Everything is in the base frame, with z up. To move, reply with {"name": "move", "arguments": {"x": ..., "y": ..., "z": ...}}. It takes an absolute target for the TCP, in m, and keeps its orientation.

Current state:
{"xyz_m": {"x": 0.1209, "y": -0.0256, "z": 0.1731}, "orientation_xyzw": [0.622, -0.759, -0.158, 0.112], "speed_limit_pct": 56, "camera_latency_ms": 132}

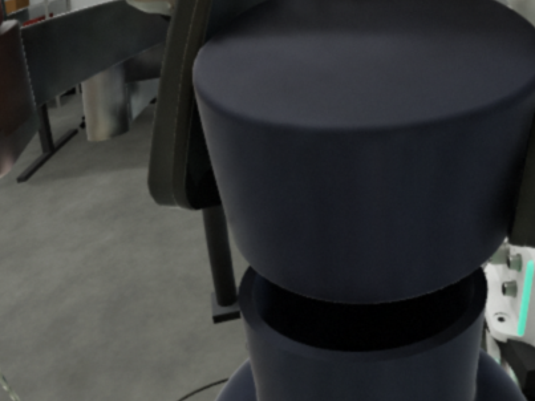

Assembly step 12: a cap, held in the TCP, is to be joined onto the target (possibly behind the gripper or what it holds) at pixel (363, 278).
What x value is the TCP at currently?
0.1209 m
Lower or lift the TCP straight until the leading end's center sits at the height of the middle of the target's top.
{"name": "move", "arguments": {"x": 0.1209, "y": -0.0256, "z": 0.1637}}
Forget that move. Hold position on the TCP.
{"name": "move", "arguments": {"x": 0.1209, "y": -0.0256, "z": 0.1731}}
